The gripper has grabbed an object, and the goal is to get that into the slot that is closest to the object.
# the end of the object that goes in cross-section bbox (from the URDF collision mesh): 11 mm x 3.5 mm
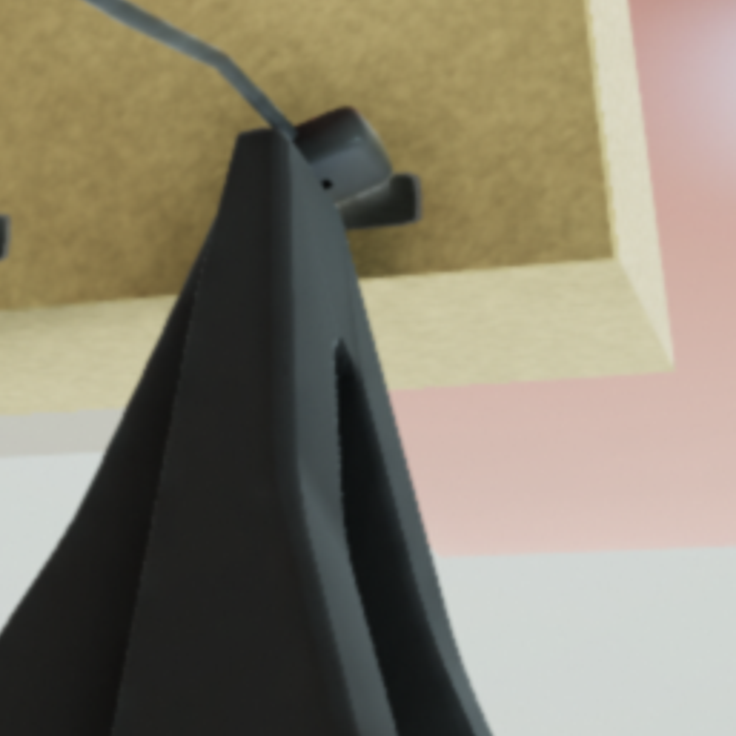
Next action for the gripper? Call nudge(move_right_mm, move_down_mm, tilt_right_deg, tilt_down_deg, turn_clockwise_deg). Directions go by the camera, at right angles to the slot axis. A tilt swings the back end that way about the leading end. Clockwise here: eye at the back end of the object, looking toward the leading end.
nudge(0.1, 0.1, 1, 0, 18)
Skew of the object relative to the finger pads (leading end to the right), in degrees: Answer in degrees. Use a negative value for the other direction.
-2
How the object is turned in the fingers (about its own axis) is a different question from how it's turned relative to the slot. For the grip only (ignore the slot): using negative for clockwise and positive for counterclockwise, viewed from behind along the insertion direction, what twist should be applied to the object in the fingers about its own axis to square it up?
-16°
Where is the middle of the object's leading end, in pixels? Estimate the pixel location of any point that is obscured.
(332, 187)
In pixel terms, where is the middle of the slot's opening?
(347, 203)
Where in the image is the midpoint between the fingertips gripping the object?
(291, 174)
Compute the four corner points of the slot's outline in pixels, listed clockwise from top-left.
(280, 185), (414, 172), (417, 221), (280, 234)
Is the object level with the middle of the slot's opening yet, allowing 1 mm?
No
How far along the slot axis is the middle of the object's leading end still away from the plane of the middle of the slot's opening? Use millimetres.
4.0 mm
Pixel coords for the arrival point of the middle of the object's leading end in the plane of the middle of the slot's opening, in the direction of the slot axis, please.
(345, 202)
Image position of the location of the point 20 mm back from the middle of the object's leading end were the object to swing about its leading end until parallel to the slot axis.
(259, 104)
